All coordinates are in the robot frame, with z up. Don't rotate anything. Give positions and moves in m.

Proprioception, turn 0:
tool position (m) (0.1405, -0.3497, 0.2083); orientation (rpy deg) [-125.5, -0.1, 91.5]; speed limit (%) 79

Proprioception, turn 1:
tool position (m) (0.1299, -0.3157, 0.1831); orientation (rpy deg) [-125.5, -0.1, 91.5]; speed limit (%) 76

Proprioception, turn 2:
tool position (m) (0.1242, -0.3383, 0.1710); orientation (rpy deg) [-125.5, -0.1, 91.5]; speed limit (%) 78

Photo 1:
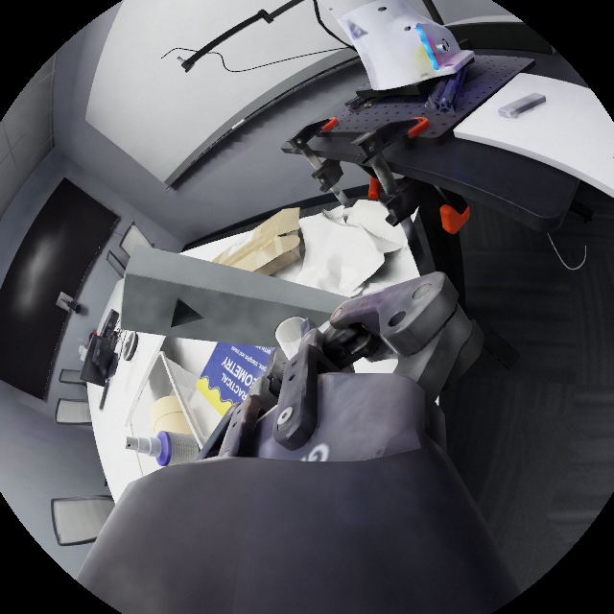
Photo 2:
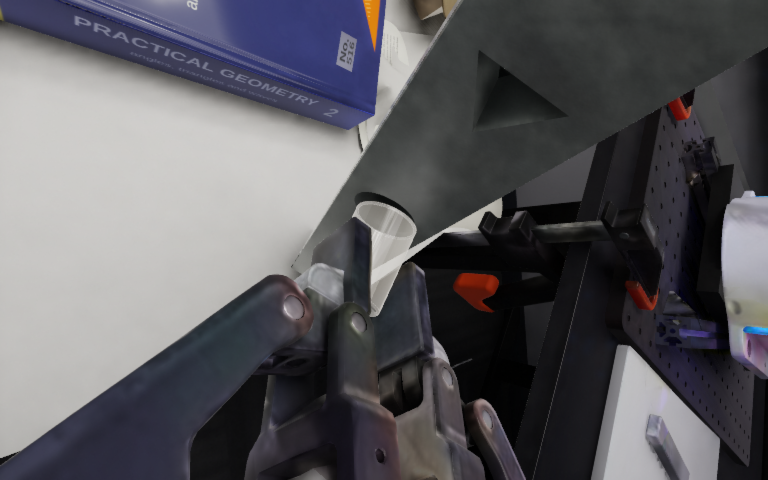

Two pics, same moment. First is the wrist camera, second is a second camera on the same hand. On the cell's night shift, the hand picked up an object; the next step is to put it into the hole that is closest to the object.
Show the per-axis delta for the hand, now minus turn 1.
(-0.0057, -0.0226, -0.0121)
